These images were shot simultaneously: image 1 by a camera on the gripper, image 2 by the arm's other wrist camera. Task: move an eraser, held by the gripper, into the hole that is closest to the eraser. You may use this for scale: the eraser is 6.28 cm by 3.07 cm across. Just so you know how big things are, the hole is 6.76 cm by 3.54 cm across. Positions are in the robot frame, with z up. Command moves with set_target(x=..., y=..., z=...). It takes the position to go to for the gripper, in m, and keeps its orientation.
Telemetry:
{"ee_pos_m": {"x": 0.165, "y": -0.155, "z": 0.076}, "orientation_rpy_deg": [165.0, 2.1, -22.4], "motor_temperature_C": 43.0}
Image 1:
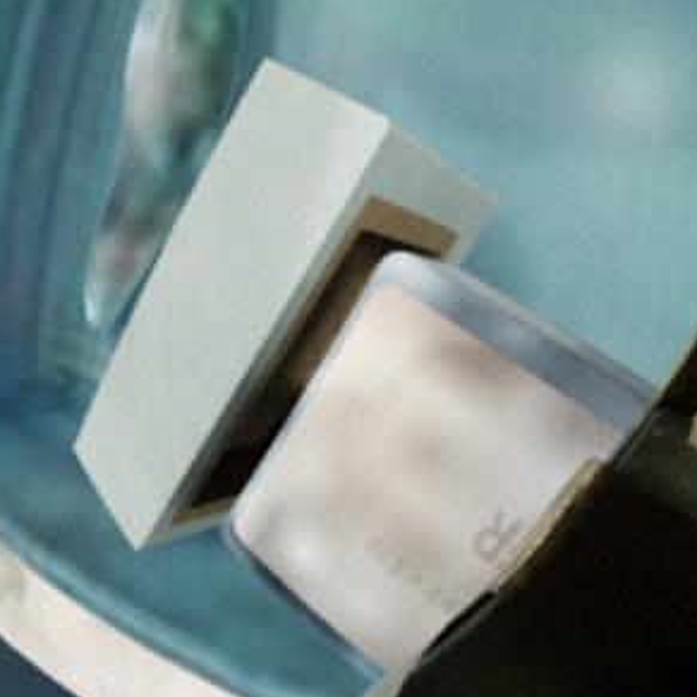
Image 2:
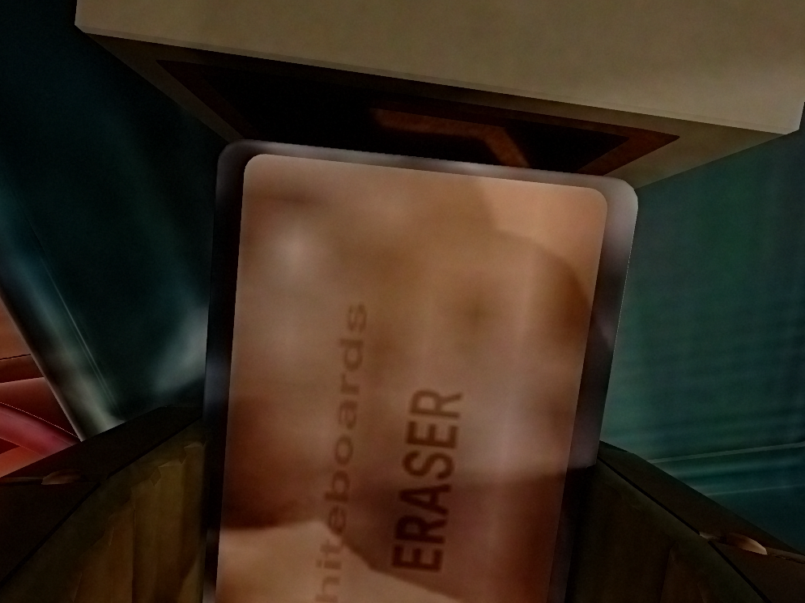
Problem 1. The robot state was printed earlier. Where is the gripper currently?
{"x": 0.165, "y": -0.155, "z": 0.076}

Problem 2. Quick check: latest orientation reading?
[165.0, 2.1, -22.4]
